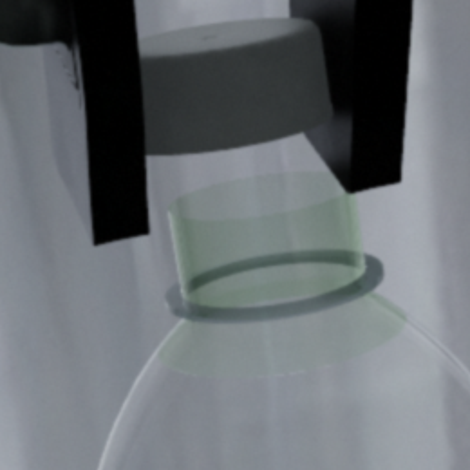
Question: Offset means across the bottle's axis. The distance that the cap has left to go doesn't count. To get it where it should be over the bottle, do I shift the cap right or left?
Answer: right
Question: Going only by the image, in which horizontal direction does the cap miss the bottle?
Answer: Leftward
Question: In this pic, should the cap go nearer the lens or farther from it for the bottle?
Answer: Farther
